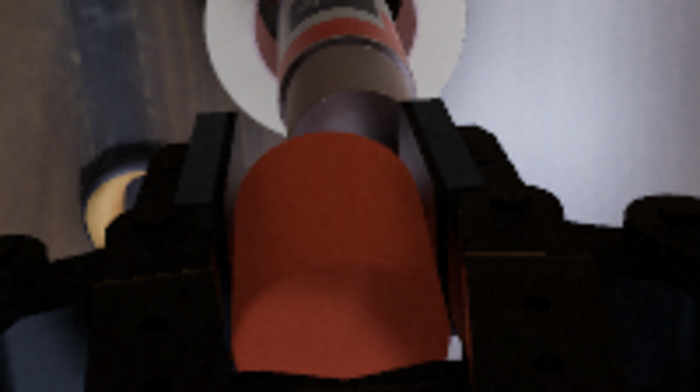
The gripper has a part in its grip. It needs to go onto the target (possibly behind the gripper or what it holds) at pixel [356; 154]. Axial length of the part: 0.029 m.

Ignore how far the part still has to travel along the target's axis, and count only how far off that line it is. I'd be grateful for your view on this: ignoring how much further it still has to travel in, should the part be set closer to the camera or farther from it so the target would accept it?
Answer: farther

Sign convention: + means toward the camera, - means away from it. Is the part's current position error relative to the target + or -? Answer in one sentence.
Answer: The error is +.

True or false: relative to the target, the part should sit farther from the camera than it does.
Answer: True

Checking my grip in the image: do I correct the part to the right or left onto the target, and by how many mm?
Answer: Right, 5.7 mm

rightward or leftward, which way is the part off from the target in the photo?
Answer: leftward

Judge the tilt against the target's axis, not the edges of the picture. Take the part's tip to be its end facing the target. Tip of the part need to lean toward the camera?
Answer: No

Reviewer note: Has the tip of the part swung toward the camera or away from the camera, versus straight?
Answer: The tip has swung 6.7° toward the camera.

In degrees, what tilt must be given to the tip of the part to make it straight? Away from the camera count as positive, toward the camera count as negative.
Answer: +6.7°
